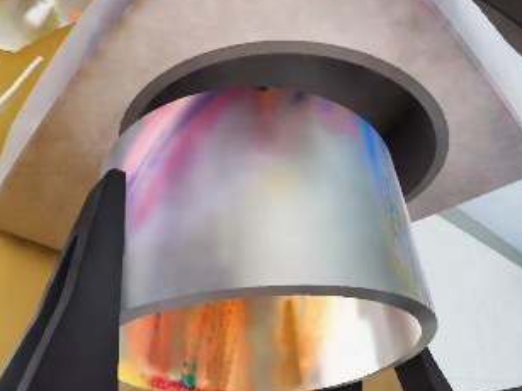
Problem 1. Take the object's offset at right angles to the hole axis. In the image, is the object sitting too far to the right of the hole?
No
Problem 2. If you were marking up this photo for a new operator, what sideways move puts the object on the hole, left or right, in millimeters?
Right, 10.1 mm
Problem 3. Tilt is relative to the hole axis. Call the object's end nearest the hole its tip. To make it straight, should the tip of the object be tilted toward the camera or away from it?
The tip should be tilted 7° toward the camera.
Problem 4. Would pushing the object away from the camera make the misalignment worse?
Yes
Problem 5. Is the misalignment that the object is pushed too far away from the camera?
Yes
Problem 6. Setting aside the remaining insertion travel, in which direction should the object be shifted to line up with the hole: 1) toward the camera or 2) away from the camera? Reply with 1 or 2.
1
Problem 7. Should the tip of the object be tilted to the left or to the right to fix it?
The tip should be tilted to the right.
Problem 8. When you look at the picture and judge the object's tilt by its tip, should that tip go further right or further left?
The tip should go further right.
